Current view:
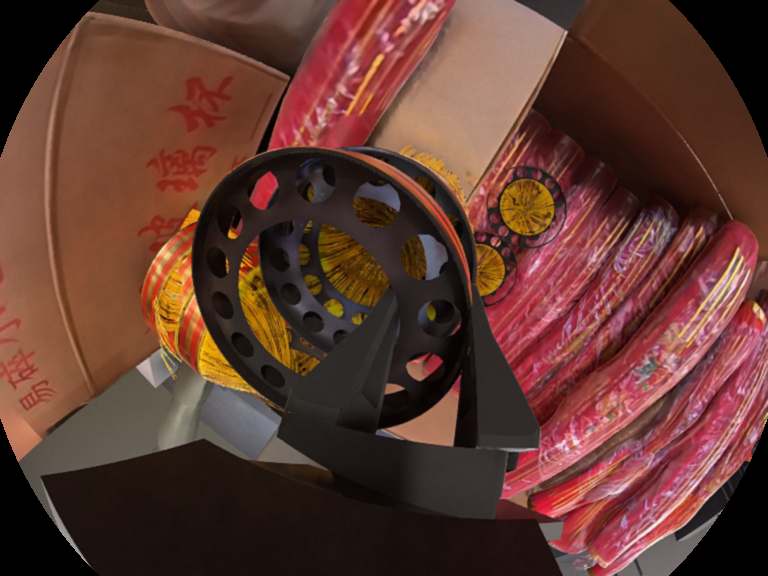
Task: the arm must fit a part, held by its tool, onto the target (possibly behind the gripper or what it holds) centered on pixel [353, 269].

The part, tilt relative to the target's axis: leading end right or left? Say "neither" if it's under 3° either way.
neither

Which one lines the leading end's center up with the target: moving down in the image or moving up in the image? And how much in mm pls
Up, 5 mm

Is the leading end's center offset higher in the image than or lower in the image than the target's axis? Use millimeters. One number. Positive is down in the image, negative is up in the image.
5

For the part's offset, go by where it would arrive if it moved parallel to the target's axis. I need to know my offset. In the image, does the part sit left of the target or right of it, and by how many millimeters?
Left of it, 6 mm

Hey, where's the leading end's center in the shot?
(326, 295)

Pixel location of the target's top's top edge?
(350, 146)

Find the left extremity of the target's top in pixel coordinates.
(258, 262)

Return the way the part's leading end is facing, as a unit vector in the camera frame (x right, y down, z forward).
[0.24, -0.39, 0.89]

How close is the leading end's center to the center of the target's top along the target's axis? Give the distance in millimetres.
34 mm

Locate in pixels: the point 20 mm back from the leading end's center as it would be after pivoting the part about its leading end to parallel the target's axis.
(310, 309)

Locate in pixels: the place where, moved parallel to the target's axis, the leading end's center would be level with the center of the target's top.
(346, 275)
